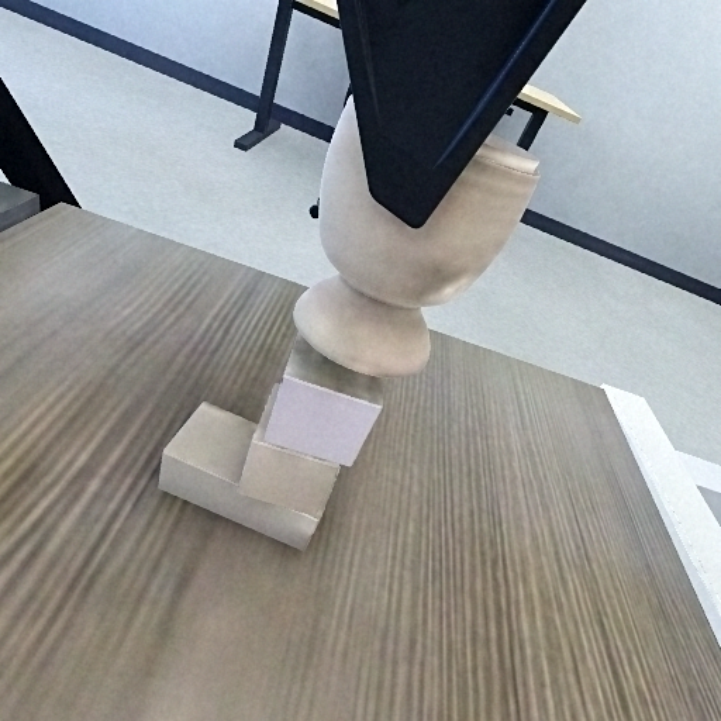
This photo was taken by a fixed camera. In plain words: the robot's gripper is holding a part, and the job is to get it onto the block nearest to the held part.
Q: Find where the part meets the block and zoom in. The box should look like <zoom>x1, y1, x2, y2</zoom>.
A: <zoom>120, 150, 440, 470</zoom>
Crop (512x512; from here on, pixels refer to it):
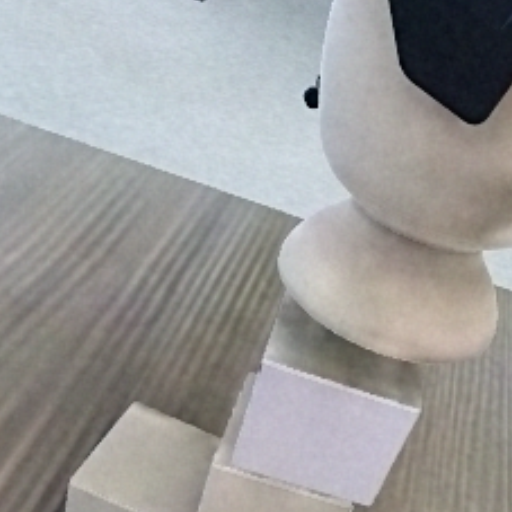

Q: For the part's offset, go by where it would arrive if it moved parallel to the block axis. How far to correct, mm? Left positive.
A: 2.6 mm

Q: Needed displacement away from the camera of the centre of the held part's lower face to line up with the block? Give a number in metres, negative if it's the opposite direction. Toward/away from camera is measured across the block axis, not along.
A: 0.0002

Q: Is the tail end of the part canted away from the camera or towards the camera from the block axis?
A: away

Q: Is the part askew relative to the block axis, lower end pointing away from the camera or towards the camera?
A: towards
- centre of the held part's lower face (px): (387, 293)
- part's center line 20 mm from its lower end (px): (427, 195)
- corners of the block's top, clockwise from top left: (293, 267), (430, 314), (424, 409), (262, 357)
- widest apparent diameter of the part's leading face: 227 px
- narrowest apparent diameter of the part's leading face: 109 px
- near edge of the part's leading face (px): (364, 350)
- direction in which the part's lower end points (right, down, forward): [-0.34, 0.79, 0.52]
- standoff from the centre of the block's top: 0.0115 m
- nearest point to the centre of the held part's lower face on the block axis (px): (374, 286)
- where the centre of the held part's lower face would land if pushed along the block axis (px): (367, 340)
